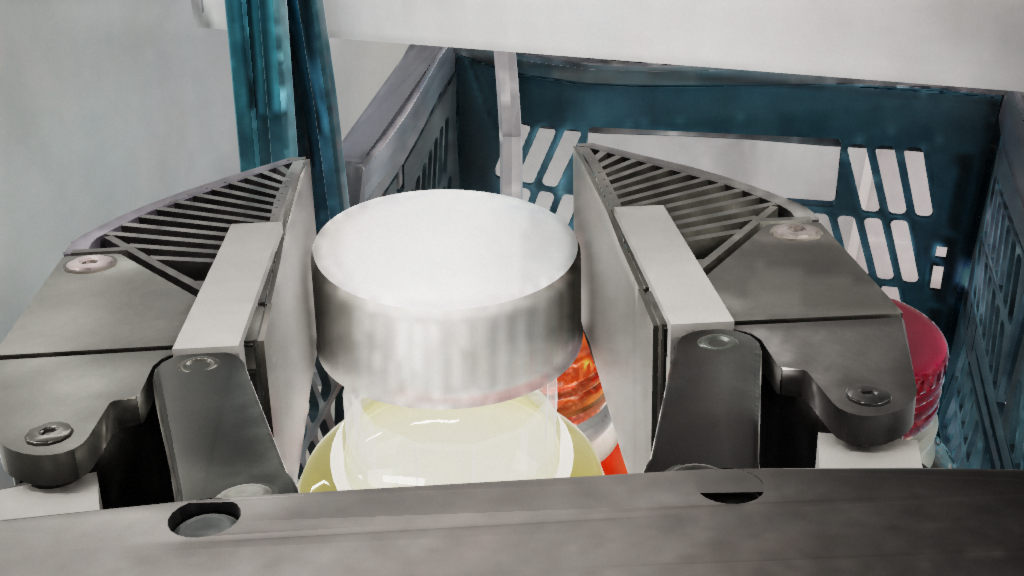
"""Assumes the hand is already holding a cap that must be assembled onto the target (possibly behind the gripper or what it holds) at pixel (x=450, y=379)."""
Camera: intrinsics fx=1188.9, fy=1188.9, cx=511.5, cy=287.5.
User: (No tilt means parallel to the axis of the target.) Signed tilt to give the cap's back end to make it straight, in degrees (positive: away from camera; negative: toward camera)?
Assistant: -6°
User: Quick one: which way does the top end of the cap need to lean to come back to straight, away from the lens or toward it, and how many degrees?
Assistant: Toward the lens, 6°
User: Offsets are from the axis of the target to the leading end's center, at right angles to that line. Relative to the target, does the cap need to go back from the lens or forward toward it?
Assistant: Back from the lens, 3.8 mm.
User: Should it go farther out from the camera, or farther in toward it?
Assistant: Farther out from the camera, 3.8 mm.
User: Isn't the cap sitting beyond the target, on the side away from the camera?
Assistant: No
